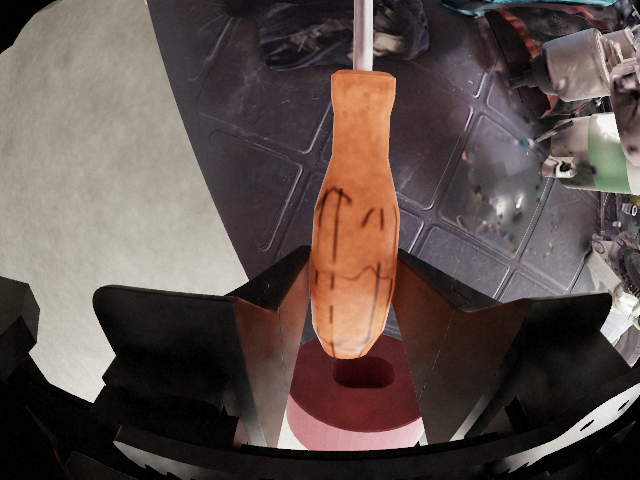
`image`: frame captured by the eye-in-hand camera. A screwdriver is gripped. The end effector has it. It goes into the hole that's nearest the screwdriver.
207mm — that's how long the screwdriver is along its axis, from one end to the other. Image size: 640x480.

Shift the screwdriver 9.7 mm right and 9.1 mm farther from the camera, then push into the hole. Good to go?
Not yet. Tilt the screwdriver's rear end 10° farther from the camera, pivoting on its leading end. Then make that move, and guide it straight in.
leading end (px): (345, 350)
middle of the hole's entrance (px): (363, 371)
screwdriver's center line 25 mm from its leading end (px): (349, 307)
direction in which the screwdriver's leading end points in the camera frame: [-0.01, 0.91, 0.42]
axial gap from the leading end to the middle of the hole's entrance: 18.6 mm
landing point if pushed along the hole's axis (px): (342, 381)
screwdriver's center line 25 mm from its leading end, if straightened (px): (350, 301)
